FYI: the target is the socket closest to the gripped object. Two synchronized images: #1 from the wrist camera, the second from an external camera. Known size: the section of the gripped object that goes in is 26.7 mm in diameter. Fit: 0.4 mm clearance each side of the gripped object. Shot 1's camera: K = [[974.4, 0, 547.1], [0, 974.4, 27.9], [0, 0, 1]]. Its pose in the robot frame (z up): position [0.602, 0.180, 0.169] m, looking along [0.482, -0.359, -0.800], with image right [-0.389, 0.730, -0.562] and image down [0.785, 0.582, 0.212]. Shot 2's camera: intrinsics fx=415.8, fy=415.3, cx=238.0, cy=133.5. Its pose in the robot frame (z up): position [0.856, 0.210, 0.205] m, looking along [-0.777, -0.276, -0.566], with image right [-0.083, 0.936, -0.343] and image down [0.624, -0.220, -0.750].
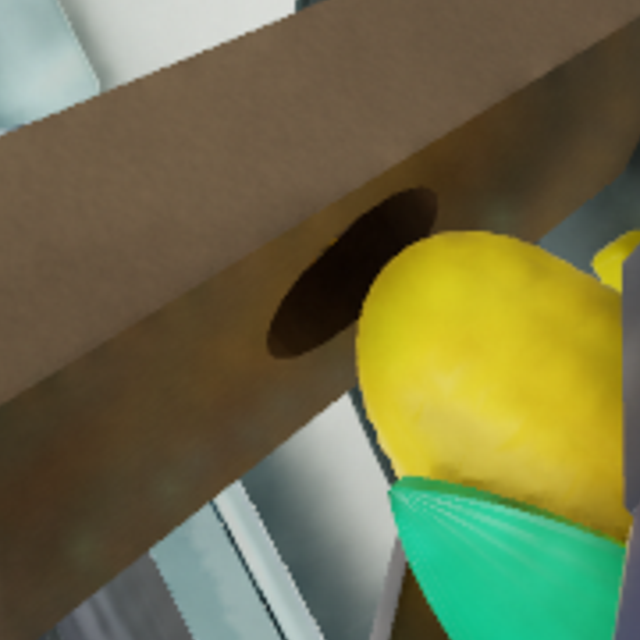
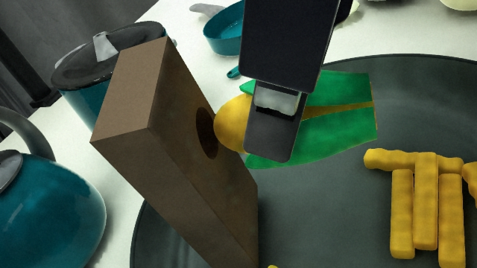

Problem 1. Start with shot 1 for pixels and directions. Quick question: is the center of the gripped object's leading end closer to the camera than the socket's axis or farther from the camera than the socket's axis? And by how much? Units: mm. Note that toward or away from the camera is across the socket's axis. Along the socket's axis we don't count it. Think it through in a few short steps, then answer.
Shot 1: leading end at [391, 265], socket at [357, 272]
Shot 2: leading end at [215, 129], socket at [207, 133]
Let g be the gap along the axis, d the offset away from shot 1's camera, and s the offset to the right in shot 1
s ≈ 3.4 mm
In shot 1 it looks 2.2 mm out along the axis: 0.94 g + 0.34 d = 2.2
In shot 2 it looks -1.0 mm across the axis (down is positive): 0.97 d + 0.24 s = -1.0
Solving: g = 3.0 mm, d = -1.9 mm
Answer: closer, 1.9 mm
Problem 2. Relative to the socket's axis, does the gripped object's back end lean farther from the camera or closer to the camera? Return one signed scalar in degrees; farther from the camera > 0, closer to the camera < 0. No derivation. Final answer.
4
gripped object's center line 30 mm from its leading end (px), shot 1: [570, 447]
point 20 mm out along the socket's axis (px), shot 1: [470, 387]
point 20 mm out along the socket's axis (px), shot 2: [244, 124]
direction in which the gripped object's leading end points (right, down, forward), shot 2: [-0.94, 0.16, 0.30]
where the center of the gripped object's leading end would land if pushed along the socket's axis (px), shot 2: [209, 130]
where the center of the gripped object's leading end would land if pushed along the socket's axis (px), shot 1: [374, 248]
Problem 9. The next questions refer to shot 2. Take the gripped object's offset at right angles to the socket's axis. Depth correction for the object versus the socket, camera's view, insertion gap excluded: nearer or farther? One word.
nearer
